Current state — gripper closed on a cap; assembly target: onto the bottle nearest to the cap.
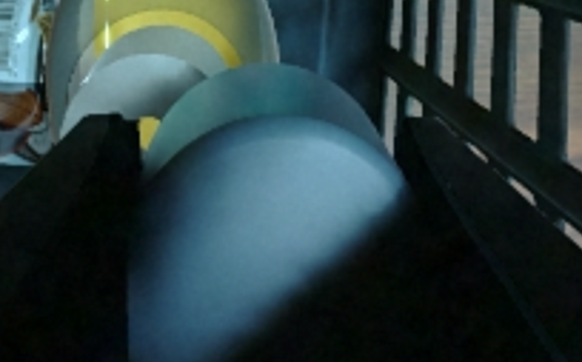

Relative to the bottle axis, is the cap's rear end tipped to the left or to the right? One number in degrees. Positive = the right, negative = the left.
-0.8

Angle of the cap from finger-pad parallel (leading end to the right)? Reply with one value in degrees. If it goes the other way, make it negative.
-1.2

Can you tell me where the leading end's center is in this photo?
x=266, y=193

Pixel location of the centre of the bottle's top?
x=147, y=145

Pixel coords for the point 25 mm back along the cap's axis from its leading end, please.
x=278, y=285

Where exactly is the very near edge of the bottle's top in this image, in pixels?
x=153, y=54

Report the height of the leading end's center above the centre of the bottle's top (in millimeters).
18.9 mm

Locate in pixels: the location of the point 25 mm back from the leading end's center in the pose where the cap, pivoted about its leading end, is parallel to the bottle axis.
x=281, y=289

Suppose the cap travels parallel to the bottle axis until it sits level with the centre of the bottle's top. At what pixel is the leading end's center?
x=258, y=146

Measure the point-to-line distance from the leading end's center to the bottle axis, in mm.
16.6 mm
